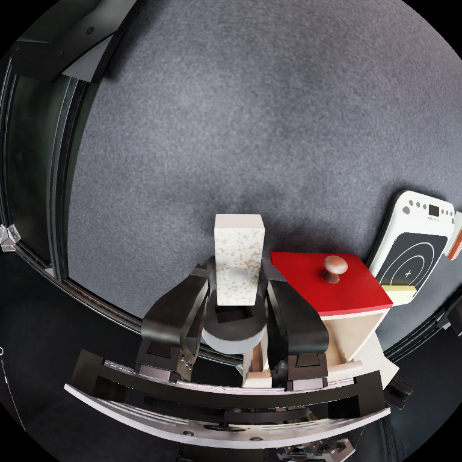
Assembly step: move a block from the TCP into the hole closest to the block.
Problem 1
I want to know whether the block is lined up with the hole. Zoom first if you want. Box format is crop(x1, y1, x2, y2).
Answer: crop(150, 190, 350, 390)
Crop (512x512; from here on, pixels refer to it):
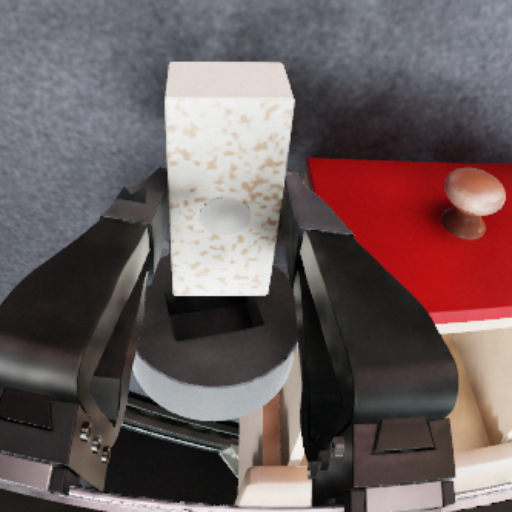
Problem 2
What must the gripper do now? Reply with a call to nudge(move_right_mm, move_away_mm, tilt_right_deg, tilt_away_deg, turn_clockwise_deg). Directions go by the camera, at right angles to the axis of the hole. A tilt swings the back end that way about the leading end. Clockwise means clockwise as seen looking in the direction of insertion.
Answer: nudge(-1.7, 2.8, 0, 0, -12)
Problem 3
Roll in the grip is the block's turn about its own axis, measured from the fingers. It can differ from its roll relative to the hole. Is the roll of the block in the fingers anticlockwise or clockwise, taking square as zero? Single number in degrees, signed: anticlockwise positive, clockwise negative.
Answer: 5
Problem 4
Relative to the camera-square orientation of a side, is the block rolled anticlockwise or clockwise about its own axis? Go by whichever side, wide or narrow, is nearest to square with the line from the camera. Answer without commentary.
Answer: Anticlockwise
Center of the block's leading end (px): [219, 273]
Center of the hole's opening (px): [213, 309]
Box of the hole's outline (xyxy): [164, 278, 265, 341]
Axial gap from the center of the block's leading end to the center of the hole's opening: 24.8 mm
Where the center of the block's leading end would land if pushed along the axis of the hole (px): [217, 315]
